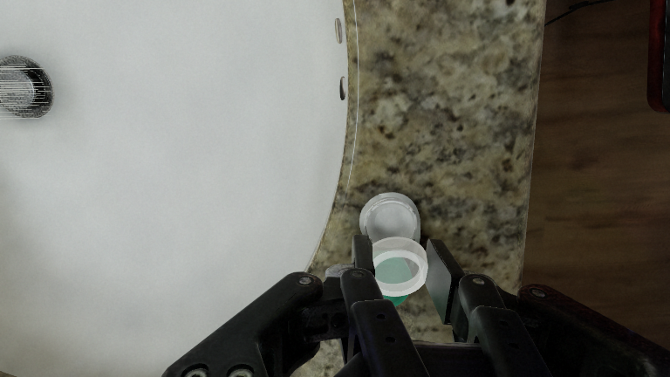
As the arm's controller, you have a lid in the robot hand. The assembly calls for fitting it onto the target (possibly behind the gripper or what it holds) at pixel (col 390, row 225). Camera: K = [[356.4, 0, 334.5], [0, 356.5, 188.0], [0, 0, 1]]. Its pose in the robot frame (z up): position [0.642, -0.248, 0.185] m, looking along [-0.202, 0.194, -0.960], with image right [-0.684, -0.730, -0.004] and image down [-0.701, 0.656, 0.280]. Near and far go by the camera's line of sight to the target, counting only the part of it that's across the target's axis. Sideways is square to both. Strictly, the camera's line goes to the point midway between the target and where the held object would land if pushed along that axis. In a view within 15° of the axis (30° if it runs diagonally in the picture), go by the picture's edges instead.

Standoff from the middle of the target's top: 11.7 mm
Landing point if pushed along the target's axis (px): (390, 251)

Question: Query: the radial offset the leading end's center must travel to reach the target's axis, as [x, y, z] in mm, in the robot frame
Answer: [10.9, -9.4, 0.0]
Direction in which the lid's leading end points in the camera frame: [0.02, -0.51, 0.86]
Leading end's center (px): (394, 261)
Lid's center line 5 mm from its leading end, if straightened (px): (396, 266)
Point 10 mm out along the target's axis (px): (394, 233)

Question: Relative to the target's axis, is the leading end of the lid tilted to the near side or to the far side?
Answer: Near side

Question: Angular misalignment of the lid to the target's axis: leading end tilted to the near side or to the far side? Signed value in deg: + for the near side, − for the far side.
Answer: 13

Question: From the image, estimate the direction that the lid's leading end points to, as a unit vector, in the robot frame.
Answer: [0.17, -0.19, -0.97]

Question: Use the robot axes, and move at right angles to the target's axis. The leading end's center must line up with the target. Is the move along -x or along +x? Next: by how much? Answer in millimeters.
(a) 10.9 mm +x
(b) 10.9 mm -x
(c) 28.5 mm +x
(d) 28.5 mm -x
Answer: a

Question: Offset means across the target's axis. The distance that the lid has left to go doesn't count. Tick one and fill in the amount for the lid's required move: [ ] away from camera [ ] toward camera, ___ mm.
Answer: Toward camera, 13.7 mm

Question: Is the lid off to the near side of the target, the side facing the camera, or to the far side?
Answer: far
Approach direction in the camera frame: [0.00, -0.28, 0.96]

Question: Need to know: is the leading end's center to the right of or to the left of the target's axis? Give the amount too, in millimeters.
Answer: Left, 4.4 mm
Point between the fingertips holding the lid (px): (395, 254)

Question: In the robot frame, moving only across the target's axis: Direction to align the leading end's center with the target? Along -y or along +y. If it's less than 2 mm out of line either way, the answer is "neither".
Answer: -y

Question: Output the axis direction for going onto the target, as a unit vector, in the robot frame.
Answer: [0.00, 0.00, -1.00]
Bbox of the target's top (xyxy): [364, 200, 417, 249]
